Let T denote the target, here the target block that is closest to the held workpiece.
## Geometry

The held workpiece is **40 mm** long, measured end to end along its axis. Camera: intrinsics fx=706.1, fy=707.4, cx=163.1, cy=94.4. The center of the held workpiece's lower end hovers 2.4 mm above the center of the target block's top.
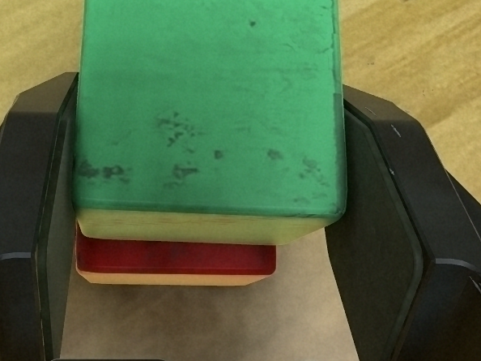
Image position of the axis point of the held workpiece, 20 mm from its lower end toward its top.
(198, 115)
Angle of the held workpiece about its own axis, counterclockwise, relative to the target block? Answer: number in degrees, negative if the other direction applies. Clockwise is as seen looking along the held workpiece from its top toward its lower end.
-1
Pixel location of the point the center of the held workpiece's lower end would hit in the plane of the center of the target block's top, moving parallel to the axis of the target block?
(186, 145)
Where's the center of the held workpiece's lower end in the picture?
(187, 142)
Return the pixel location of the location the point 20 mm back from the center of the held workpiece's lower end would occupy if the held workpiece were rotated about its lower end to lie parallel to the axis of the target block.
(195, 115)
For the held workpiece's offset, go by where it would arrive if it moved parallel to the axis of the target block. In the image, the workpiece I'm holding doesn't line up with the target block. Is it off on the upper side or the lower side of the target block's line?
upper
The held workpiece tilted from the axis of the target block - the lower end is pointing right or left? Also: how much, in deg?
1° left
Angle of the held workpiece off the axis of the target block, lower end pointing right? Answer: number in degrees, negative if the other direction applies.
-1
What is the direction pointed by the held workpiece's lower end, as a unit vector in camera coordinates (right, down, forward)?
[-0.06, 0.30, 0.95]
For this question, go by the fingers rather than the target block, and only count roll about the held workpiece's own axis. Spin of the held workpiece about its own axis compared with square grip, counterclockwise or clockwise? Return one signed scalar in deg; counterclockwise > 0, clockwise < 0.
-1
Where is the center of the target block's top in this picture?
(177, 173)
